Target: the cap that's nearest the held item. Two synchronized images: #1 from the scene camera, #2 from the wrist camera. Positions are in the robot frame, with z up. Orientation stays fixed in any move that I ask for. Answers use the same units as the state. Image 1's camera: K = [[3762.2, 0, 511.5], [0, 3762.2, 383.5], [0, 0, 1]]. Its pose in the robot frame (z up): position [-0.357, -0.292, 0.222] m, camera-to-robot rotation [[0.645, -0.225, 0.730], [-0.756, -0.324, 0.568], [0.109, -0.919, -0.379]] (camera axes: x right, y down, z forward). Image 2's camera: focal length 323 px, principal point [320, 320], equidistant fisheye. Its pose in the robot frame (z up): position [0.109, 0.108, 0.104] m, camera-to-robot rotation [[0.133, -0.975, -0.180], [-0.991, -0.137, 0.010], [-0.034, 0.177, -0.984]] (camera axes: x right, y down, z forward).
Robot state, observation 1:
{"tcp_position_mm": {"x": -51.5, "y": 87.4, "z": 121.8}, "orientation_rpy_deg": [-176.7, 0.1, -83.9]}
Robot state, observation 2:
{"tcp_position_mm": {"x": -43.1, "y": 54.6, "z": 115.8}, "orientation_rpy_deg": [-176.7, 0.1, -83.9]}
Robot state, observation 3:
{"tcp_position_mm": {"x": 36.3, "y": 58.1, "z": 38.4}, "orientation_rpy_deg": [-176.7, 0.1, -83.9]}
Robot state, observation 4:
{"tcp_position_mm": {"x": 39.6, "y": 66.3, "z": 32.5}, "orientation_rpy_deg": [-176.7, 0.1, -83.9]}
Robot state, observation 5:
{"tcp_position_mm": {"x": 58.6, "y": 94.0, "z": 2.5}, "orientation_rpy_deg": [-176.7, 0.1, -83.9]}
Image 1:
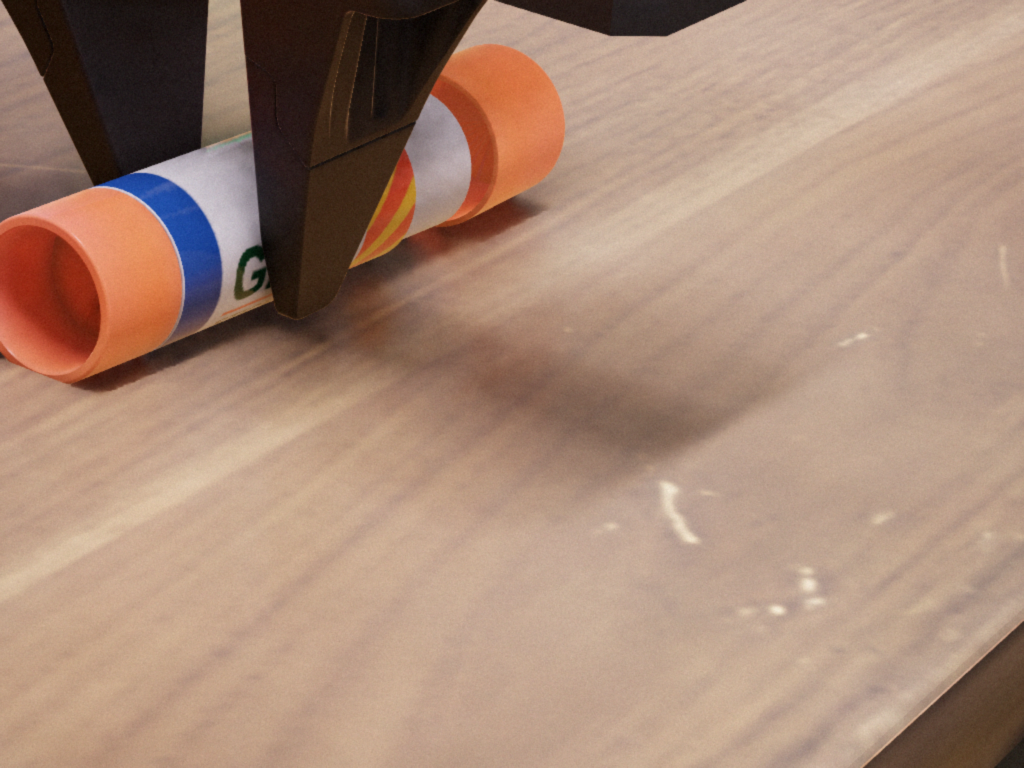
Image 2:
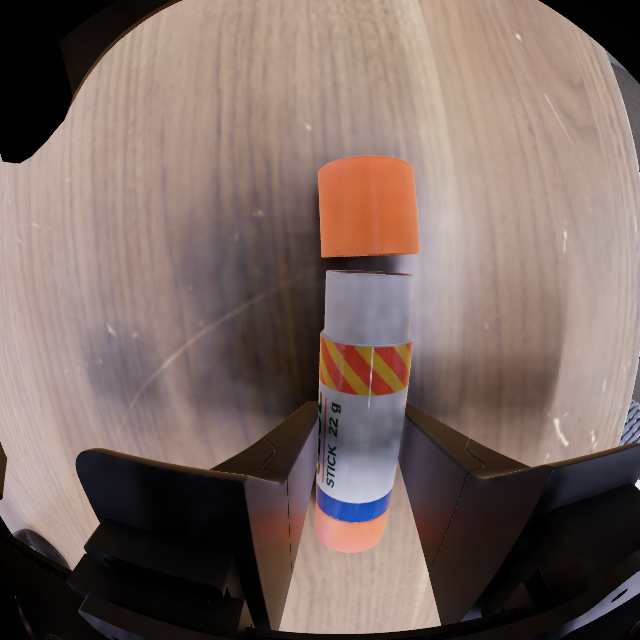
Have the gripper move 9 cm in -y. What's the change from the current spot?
{"x": 0.0, "y": -90.0, "z": 0.0}
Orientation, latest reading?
[-176.7, 0.1, -83.9]
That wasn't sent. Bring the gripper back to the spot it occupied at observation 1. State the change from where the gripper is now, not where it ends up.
{"x": -110.1, "y": -6.6, "z": 119.3}
